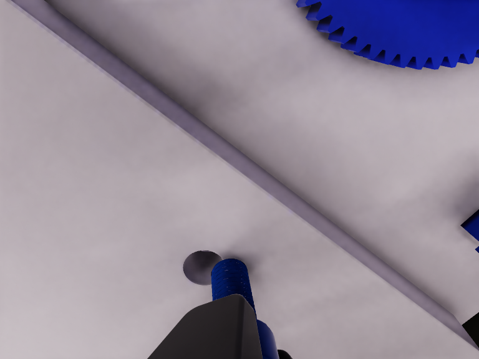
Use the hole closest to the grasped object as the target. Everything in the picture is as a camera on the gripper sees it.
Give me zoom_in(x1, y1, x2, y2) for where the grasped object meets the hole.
zoom_in(160, 180, 320, 340)
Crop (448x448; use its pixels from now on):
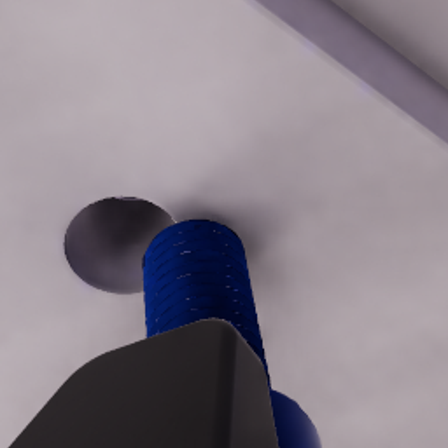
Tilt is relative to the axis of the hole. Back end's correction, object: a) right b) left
b
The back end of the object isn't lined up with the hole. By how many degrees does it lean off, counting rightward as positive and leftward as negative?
+4°
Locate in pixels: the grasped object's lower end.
[193, 257]
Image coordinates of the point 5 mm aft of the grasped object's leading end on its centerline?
[198, 299]
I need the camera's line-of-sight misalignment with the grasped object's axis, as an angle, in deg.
37°
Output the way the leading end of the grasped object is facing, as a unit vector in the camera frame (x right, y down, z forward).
[-0.09, -0.39, 0.92]
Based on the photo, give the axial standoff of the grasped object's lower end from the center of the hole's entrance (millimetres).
1.3 mm
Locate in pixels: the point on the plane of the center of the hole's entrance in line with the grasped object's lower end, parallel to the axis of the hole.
[193, 248]
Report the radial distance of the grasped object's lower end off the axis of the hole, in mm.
5.6 mm
